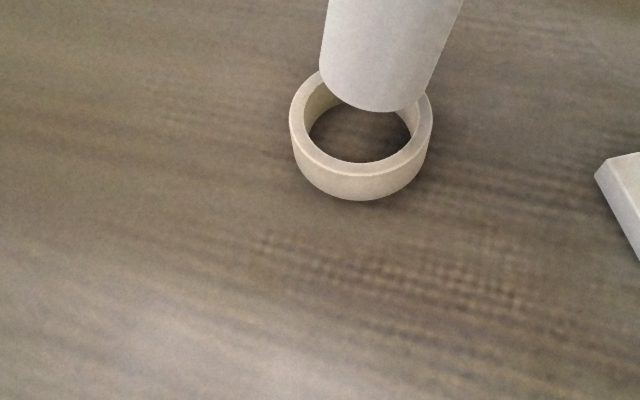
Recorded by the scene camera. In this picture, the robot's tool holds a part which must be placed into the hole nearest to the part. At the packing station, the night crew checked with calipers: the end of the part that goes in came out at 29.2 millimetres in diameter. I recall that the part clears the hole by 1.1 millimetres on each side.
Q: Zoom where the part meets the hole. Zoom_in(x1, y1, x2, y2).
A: zoom_in(250, 0, 480, 230)
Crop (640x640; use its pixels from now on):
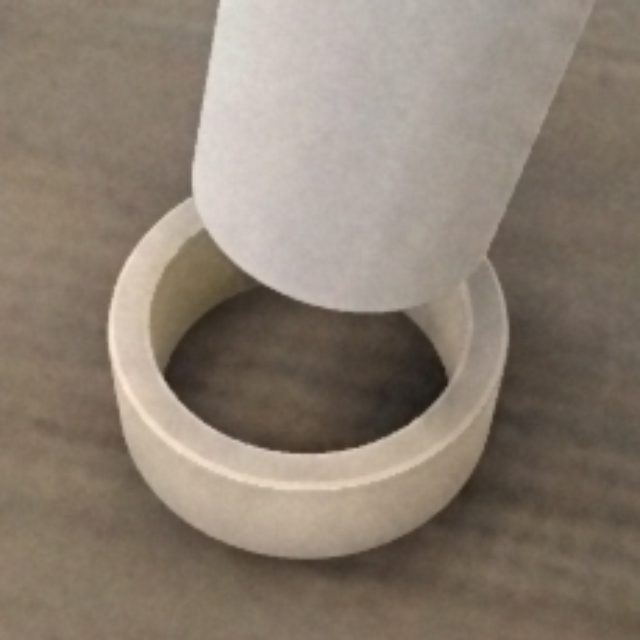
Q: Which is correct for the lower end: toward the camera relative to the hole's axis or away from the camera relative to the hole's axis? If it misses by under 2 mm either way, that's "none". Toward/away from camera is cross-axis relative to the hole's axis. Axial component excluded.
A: away
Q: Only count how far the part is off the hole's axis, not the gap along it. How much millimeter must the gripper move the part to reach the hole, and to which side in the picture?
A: 3.0 mm to the left
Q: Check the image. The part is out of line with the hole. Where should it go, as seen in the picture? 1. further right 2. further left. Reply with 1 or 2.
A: 2
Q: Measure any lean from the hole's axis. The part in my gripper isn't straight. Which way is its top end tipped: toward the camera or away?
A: Away from the camera.
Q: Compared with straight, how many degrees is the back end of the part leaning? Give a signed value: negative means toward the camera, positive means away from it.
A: +4°
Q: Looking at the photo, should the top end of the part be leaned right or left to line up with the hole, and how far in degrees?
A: Left, 9°
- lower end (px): (343, 194)
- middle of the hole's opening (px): (306, 314)
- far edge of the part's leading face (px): (346, 88)
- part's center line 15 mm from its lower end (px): (380, 69)
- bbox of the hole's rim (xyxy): [146, 189, 468, 450]
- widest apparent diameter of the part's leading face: 307 px
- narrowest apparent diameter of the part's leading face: 219 px
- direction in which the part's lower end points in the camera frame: [-0.12, 0.50, 0.85]
